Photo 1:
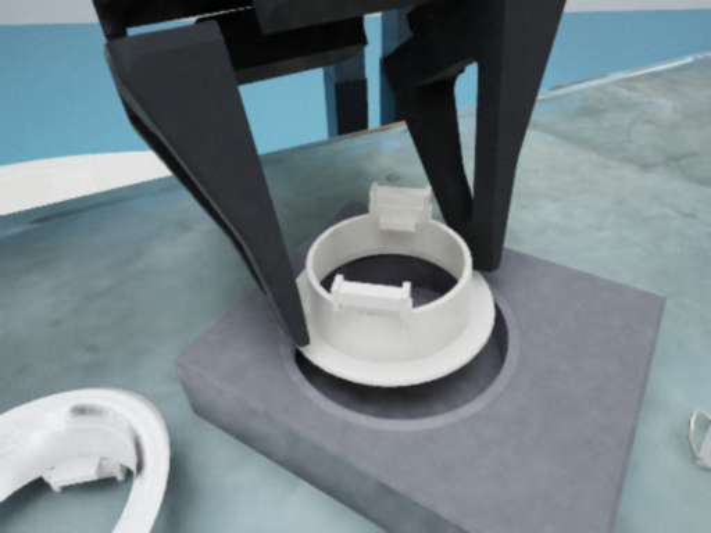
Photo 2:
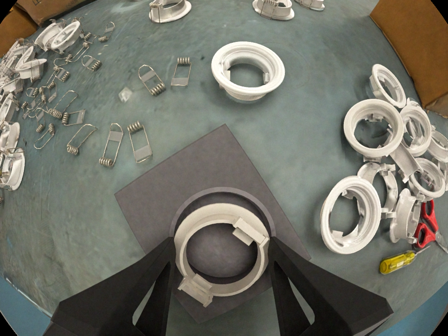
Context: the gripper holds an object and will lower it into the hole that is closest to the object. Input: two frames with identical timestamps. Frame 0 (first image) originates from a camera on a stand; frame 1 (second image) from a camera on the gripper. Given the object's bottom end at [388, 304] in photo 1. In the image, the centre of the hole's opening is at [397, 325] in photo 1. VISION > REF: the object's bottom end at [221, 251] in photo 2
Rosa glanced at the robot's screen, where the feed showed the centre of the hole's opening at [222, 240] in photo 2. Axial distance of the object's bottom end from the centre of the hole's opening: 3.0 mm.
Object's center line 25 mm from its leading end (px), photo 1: [387, 237]
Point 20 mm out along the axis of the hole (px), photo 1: [398, 274]
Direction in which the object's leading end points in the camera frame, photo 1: [0.05, 0.77, 0.64]
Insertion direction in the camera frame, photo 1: [0.04, 0.76, 0.65]
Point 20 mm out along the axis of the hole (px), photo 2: [222, 248]
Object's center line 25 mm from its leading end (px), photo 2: [222, 265]
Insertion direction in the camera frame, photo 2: [-0.01, 0.18, 0.98]
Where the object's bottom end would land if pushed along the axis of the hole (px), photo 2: [221, 250]
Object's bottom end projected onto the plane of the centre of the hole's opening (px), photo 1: [388, 311]

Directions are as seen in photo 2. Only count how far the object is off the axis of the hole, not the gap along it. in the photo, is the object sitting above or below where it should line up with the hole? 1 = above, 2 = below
2

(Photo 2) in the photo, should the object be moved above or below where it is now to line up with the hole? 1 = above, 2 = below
1

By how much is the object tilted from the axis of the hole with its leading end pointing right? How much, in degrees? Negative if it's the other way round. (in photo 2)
0

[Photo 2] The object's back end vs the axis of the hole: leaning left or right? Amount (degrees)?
0°

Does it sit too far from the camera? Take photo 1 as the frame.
Yes.

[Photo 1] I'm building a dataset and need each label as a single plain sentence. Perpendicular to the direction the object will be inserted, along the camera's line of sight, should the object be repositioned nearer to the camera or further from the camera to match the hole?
It should be repositioned nearer to the camera.
